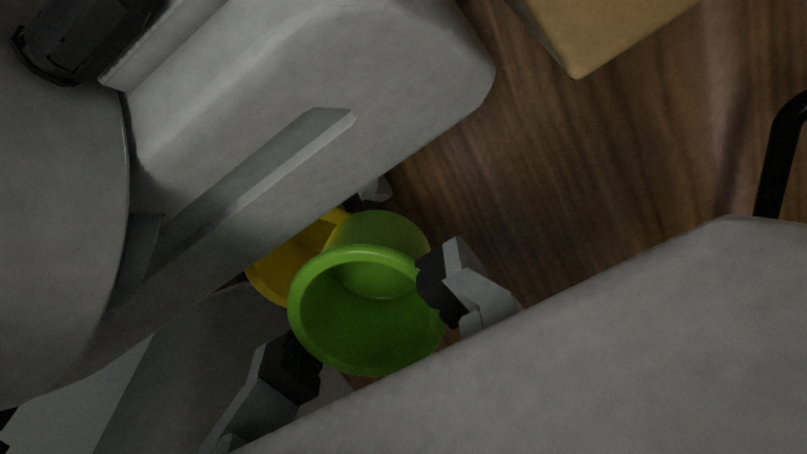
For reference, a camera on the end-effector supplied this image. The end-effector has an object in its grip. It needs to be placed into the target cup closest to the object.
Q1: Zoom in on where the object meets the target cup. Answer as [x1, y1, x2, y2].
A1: [180, 10, 610, 440]
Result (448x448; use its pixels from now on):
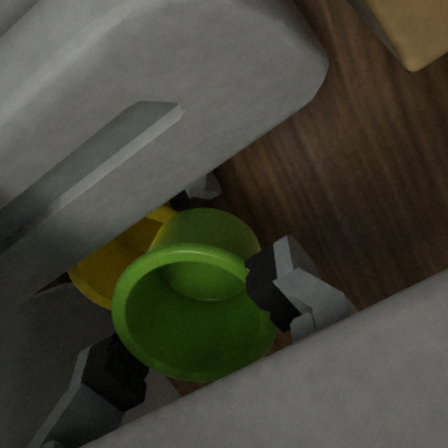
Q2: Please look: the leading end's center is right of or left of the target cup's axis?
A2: Right
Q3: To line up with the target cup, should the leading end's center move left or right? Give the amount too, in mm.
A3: Left, 25 mm
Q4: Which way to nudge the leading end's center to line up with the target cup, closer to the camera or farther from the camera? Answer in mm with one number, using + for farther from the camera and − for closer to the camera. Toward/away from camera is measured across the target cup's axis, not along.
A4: 12
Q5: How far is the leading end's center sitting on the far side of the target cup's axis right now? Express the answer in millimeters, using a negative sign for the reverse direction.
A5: -12
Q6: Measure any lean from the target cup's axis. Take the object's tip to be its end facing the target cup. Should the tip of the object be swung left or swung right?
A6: It should be swung left.
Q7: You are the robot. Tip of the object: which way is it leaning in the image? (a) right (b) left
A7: a
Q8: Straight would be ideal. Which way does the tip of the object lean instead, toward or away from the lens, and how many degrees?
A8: Away from the lens, 6.4°
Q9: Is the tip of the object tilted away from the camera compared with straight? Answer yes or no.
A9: yes
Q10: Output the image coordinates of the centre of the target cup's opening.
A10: (136, 265)
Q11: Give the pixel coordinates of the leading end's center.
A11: (207, 256)
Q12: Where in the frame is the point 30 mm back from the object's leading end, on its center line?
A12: (196, 306)
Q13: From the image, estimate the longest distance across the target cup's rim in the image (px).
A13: 119 px
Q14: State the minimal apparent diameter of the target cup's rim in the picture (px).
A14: 90 px
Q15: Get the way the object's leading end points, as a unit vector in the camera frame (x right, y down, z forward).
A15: [0.07, -0.47, 0.88]
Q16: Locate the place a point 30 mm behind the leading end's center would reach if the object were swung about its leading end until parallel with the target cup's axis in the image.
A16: (203, 315)
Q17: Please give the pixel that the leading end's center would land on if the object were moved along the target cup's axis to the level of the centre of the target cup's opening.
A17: (207, 248)
